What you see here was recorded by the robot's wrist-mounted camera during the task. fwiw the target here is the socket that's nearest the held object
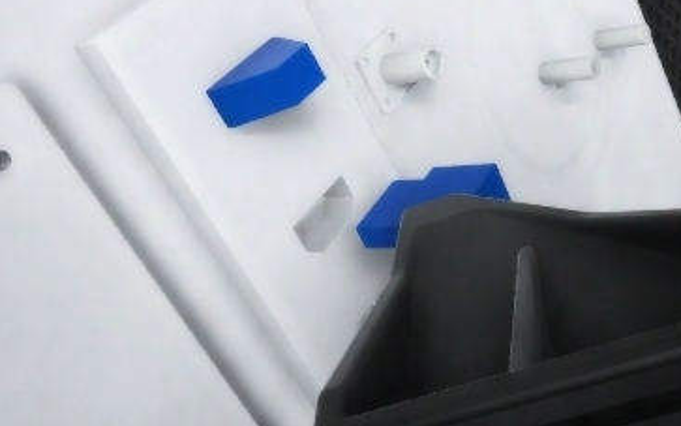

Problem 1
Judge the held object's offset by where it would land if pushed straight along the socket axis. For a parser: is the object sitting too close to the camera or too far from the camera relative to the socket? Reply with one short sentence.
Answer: It is too far from the camera.

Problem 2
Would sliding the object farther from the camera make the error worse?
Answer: Yes

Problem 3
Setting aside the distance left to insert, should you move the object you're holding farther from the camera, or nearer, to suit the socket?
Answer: Nearer

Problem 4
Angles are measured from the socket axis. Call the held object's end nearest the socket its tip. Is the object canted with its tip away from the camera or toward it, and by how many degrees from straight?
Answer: Tip toward the camera, 4.9°
